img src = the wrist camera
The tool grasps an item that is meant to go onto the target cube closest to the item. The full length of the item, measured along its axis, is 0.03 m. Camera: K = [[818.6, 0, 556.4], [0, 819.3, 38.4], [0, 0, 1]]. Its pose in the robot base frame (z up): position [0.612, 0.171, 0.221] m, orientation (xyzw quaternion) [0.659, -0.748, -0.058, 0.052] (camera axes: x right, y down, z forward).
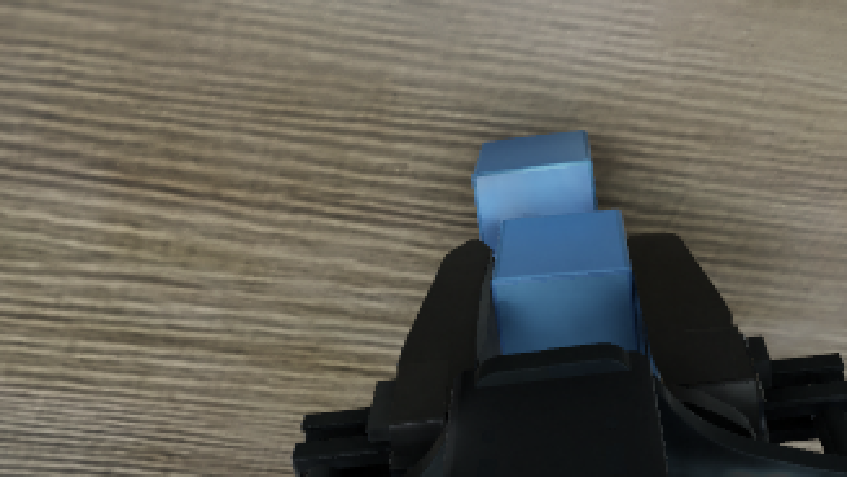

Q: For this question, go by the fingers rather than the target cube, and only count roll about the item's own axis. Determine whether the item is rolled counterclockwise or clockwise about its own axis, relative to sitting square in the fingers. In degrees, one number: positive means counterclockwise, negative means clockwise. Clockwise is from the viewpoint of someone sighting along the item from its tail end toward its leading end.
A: -1
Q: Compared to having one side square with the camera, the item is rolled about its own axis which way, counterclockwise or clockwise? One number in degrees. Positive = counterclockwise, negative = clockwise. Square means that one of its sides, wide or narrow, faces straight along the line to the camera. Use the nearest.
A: 5
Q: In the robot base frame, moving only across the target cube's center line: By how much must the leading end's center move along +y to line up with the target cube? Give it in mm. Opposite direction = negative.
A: 6
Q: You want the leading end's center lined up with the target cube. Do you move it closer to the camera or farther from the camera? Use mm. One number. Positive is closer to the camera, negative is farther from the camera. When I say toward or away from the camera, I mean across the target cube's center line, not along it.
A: 9
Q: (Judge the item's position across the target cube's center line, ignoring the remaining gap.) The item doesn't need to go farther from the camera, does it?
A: No, it doesn't.
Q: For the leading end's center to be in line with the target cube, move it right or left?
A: Left
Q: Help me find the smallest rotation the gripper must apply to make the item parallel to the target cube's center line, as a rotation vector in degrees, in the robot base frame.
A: [1, 4, 0]
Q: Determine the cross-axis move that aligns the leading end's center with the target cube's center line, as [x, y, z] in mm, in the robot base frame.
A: [9.9, 5.6, 0.0]
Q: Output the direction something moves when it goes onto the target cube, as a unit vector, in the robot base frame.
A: [0.00, 0.00, -1.00]
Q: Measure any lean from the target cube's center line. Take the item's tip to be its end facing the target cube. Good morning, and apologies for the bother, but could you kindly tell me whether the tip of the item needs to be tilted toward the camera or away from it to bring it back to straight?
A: Away
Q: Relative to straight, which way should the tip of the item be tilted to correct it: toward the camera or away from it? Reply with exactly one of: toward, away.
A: away
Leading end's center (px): (566, 266)
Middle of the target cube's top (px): (538, 226)
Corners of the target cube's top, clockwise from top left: (469, 174), (592, 159), (607, 276), (486, 291)
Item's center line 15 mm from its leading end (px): (567, 299)
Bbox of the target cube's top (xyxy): [469, 159, 607, 291]
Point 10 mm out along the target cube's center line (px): (538, 242)
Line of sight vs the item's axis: 28°
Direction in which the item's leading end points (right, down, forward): [0.00, -0.22, 0.98]
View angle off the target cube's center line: 22°
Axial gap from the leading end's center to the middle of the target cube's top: 3 mm
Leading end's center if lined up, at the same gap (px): (538, 231)
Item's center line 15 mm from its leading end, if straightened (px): (567, 295)
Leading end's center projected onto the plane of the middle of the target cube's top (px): (566, 261)
